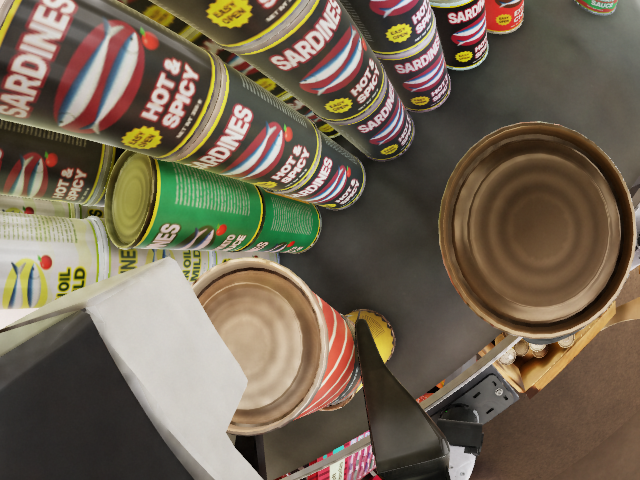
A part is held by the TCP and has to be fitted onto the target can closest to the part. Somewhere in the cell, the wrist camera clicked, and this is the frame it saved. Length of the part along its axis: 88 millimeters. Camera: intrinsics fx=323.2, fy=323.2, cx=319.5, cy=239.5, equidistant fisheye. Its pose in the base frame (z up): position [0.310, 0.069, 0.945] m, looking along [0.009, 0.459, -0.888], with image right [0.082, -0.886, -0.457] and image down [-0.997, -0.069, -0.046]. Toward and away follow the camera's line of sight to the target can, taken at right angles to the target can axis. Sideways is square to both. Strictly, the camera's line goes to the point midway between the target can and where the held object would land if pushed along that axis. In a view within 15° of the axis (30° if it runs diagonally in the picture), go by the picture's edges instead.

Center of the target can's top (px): (316, 372)
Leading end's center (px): (318, 358)
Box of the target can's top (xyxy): [280, 330, 358, 411]
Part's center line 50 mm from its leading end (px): (284, 352)
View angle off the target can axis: 34.0°
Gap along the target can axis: 19.1 mm
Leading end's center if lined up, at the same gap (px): (300, 382)
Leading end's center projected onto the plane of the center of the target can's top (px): (333, 349)
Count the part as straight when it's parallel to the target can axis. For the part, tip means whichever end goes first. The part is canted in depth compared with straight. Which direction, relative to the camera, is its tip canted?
Away from the camera
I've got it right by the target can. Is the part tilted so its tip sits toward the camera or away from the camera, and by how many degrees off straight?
Tip away from the camera, 20.3°
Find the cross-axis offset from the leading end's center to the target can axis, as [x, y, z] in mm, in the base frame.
[-17.5, 9.6, 0.0]
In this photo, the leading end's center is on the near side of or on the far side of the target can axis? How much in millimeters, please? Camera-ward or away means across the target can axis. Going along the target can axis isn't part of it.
Near side, 18.9 mm
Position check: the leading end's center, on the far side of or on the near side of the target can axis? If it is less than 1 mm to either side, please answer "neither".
Near side
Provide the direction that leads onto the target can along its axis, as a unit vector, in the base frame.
[0.00, 0.00, -1.00]
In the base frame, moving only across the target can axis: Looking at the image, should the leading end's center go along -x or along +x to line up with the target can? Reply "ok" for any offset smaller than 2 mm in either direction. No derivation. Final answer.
-x
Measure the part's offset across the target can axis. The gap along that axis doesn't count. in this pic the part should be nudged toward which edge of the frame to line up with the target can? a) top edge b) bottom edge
b
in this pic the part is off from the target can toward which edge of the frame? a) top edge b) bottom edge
a
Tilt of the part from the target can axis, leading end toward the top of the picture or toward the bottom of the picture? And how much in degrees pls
Down, 9.1°
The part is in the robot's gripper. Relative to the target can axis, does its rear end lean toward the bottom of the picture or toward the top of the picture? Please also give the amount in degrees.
Up, 9.1°
